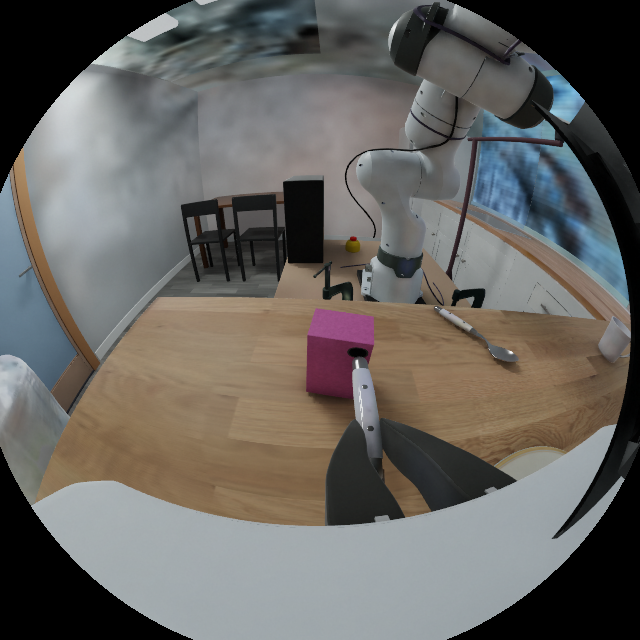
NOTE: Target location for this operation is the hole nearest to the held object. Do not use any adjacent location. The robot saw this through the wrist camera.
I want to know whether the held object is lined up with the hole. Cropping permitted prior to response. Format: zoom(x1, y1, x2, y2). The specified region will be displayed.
zoom(310, 340, 410, 440)
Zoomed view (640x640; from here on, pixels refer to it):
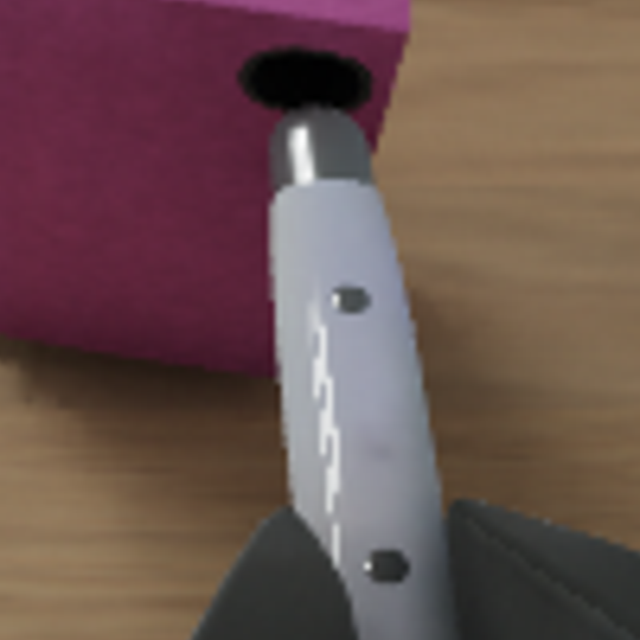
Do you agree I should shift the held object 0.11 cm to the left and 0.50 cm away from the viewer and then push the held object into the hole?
No. Swing the held object's tail end 9 deg to the left, pivoting on its leading end. Then make that move, and guide it straight in.
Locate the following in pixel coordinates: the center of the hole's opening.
(306, 82)
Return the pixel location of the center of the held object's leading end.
(312, 113)
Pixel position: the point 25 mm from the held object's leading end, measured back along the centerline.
(335, 268)
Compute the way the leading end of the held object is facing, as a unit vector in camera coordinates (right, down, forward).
[0.01, -0.59, 0.81]
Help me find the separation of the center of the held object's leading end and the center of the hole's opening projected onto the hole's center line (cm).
1.03
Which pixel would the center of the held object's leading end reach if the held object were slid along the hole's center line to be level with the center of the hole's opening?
(315, 56)
